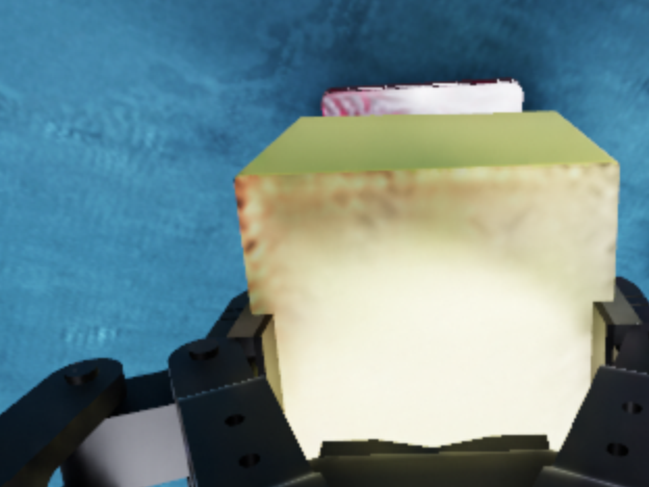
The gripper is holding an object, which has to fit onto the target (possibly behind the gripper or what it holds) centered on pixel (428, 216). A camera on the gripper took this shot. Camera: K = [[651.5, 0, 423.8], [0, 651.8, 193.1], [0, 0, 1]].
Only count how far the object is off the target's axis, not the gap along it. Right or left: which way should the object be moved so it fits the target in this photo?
left

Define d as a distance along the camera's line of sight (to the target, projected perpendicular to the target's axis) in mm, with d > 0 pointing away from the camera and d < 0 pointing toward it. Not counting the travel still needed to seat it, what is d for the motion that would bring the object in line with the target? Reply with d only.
3.8

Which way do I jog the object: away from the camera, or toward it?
away

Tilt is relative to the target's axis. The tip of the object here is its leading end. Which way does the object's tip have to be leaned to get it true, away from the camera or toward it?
Toward
